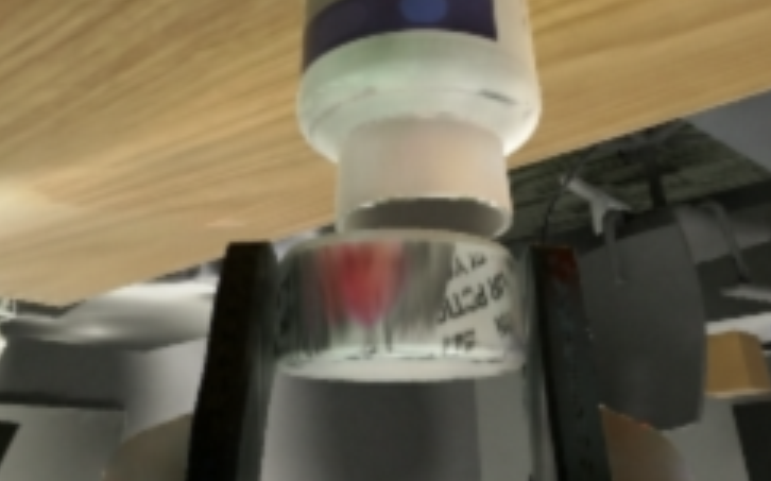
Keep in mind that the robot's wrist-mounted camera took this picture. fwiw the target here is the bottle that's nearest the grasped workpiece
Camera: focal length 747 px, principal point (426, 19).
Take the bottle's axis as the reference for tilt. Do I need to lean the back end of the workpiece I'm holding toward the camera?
Yes.
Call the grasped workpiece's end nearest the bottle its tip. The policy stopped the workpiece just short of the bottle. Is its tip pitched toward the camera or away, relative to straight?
Its tip is pitched toward the camera.
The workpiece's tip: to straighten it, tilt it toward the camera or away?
Away, by 4°.
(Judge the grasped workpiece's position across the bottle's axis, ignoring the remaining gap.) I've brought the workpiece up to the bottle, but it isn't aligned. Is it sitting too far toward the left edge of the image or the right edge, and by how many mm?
The left edge, 4.7 mm
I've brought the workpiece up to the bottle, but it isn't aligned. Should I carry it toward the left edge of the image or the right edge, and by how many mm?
The right edge, 4.7 mm
